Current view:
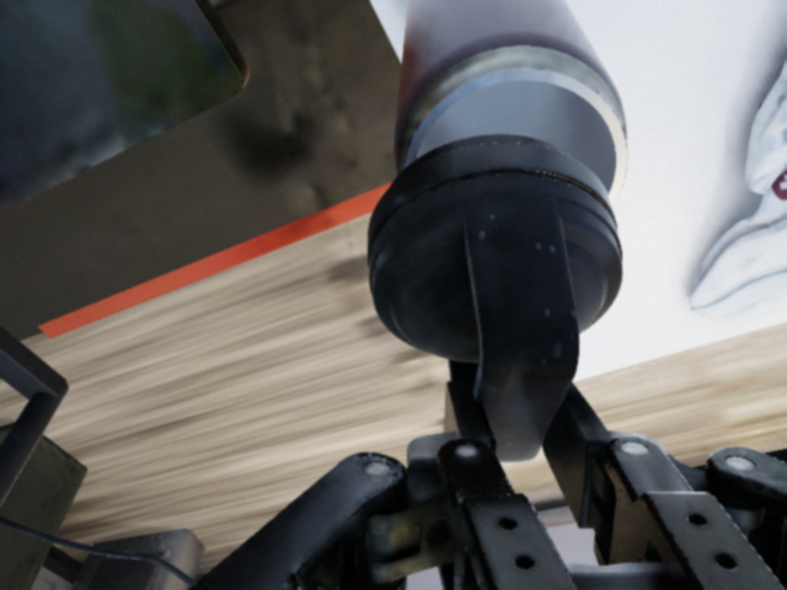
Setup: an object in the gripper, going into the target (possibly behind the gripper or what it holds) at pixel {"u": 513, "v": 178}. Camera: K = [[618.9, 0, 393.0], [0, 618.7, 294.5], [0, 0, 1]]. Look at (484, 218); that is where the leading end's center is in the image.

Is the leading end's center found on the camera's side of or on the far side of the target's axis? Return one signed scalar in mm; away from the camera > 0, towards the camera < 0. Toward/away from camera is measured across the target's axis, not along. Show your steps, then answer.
Leading end at (484, 218), target at (513, 178)
Gap along the axis ≈ 20.6 mm
Pushed straight in, it lands at (480, 186)
Its miss has a component of 1.8 px away from the camera
Scale that way ≈ 2.46 px/mm
Offset = 1.8 / 2.46 = 0.7 mm
Answer: +0.7
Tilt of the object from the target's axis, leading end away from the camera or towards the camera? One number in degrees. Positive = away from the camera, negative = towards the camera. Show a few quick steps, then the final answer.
If it were straight, the object would be seen about 33° from end-on
It's seen about 47° from end-on
Its tail end leans 47 - 33 = 14° away from the camera, so its leading end points towards the camera
Answer: -14
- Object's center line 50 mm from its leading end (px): (502, 347)
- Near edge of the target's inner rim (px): (499, 82)
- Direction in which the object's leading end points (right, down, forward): [-0.01, -0.80, 0.59]
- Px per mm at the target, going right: 2.9
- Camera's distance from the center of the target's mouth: 22.6 cm
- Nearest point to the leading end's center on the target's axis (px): (519, 210)
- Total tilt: 14 deg
